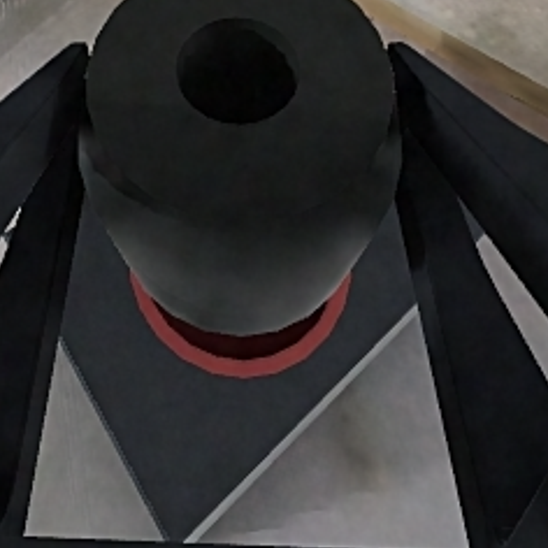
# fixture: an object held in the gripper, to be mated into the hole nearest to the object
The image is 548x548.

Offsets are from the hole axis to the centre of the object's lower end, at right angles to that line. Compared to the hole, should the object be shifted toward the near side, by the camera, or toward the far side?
Toward the far side, 9 mm.
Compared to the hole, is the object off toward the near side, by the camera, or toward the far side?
Toward the near side, 9 mm.
